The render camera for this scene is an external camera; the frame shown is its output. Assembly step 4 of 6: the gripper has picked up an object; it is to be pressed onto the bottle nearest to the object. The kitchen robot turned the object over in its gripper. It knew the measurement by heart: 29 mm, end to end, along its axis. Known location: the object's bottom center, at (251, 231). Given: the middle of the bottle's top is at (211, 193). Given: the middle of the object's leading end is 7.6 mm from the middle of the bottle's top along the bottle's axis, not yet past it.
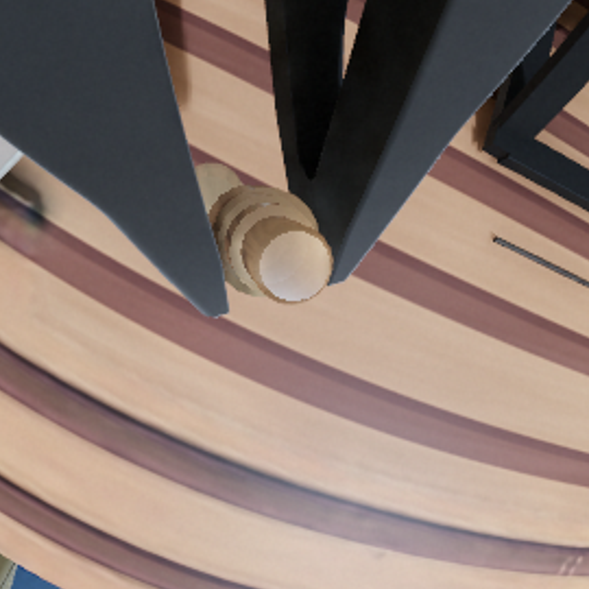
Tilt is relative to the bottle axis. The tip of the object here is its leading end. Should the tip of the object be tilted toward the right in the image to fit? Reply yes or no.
yes
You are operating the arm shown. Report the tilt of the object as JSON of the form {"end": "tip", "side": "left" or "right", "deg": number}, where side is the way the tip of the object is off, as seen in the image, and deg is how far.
{"end": "tip", "side": "left", "deg": 4}
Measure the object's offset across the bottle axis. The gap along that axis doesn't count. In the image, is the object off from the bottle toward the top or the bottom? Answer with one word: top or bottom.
bottom
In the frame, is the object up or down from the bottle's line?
It's down from the line in the frame.
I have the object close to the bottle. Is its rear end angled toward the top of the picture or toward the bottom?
Bottom
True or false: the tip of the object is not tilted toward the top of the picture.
False
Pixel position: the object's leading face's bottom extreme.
(248, 277)
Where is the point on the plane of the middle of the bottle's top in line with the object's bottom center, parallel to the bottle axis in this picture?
(247, 236)
